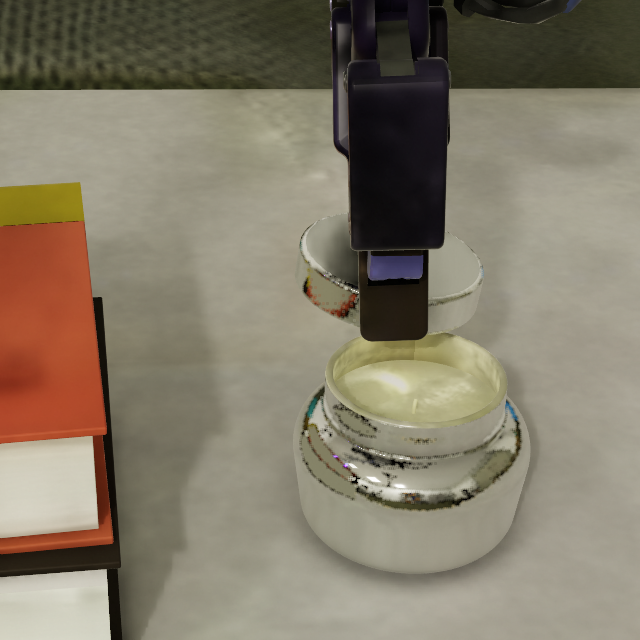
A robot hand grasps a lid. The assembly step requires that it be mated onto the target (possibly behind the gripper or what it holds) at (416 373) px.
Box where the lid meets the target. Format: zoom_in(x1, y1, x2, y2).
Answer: zoom_in(240, 180, 610, 550)
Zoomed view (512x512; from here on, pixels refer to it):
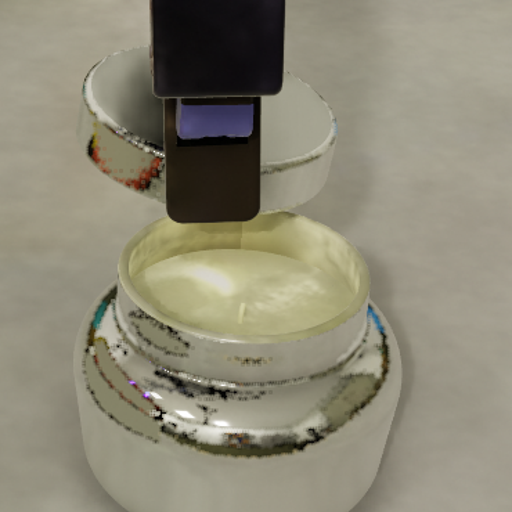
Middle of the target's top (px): [244, 268]
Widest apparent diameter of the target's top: 254 px
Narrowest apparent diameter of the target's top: 136 px
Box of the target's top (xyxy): [116, 202, 370, 340]
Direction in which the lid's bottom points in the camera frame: [-0.16, 0.85, 0.50]
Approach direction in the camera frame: [-0.03, 0.86, 0.51]
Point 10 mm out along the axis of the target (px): [246, 232]
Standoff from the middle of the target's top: 19.6 mm
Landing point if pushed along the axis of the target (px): [197, 215]
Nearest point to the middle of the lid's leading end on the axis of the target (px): [249, 198]

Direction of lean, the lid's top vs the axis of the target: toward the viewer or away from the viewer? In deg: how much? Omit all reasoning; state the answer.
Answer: Away, 1 degree

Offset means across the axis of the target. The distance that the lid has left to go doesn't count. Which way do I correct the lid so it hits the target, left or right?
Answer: right

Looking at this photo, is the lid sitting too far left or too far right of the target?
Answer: It's sitting too far left.

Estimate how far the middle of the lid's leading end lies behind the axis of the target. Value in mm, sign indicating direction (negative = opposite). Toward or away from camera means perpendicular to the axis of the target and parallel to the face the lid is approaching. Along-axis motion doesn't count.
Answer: 22.8

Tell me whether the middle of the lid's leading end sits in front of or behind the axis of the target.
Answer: Behind

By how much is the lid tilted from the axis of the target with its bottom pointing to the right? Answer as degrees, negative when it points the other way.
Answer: -7

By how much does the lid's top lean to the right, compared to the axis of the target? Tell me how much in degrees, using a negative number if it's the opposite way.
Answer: 7
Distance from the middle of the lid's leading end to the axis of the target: 25.9 mm
